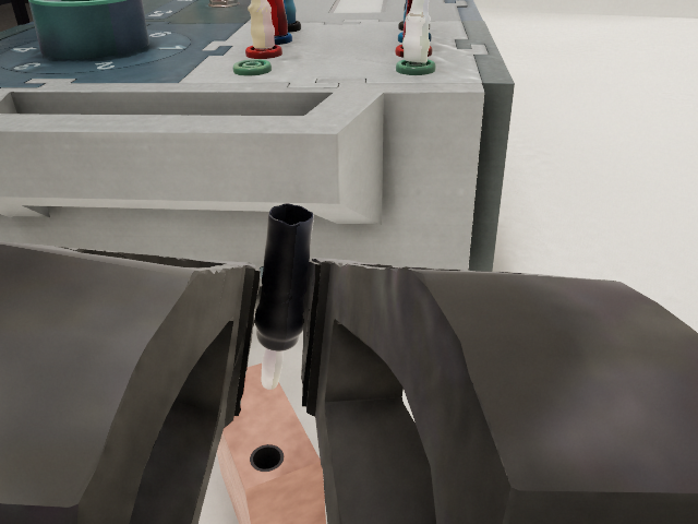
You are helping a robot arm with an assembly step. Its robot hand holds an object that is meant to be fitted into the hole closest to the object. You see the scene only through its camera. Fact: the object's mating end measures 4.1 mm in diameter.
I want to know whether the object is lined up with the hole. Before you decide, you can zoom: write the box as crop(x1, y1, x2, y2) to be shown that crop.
crop(130, 230, 420, 520)
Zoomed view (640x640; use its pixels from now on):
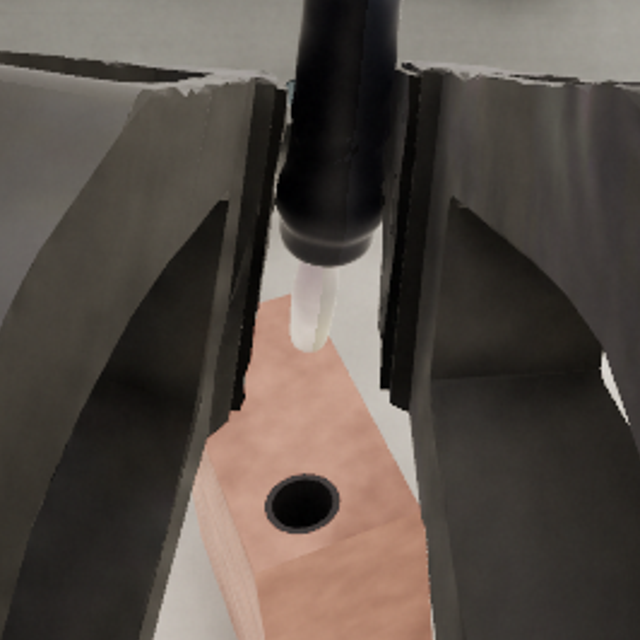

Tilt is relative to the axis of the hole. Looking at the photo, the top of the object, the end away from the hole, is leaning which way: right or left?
right

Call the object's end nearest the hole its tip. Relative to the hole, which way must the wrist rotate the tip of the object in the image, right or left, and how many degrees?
Right, 8 degrees

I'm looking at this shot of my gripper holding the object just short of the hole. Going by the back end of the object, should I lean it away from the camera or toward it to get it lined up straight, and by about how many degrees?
Away from the camera, 10°

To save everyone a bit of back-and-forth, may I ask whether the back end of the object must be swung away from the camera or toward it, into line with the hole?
Away

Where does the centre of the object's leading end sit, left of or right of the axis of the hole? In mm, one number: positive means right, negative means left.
3

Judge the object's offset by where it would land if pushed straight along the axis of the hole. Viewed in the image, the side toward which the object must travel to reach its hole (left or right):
Left

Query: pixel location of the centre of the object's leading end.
x=308, y=341

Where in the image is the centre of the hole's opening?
x=302, y=503

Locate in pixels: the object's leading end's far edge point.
x=306, y=326

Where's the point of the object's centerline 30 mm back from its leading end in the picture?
x=333, y=100

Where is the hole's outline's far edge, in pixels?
x=299, y=479

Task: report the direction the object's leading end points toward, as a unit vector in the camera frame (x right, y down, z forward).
[-0.15, 0.76, 0.64]

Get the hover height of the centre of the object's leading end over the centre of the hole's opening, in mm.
21 mm

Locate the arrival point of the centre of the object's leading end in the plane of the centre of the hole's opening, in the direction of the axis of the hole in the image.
x=327, y=500
